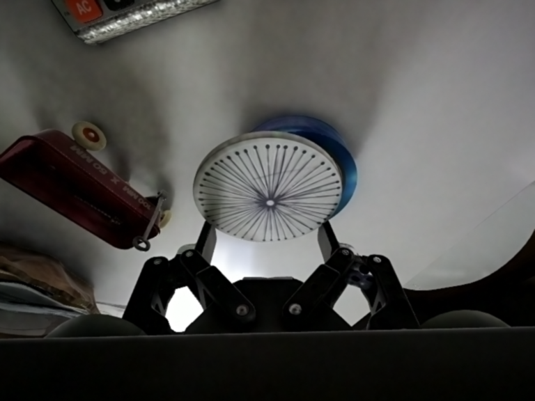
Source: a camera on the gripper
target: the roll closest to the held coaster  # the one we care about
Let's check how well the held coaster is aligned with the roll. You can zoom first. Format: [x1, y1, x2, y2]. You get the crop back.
[120, 0, 450, 330]
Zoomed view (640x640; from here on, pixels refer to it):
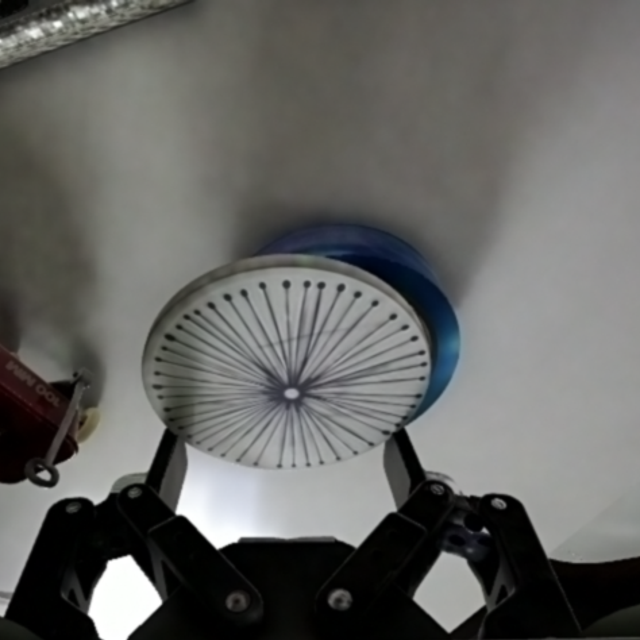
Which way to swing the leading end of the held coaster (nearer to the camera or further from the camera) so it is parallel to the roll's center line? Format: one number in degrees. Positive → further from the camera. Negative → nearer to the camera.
4
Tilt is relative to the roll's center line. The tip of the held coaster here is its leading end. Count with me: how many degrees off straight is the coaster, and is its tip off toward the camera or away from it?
4 degrees, toward the camera.
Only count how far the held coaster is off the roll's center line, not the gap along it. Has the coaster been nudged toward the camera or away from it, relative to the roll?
Toward it
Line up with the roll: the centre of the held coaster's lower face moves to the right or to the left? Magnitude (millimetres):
right, 18.9 mm
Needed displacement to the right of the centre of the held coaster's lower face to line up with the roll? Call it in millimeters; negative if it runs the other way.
18.9
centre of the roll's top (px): [335, 367]
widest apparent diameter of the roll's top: 250 px
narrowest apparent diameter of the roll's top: 191 px
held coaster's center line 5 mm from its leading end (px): [286, 385]
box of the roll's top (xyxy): [212, 254, 461, 447]
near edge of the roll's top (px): [330, 253]
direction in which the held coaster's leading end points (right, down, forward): [-0.02, -0.72, 0.69]
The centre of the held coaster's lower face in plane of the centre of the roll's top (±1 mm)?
no
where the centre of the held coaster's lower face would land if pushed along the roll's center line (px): [285, 358]
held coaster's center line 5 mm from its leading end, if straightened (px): [286, 384]
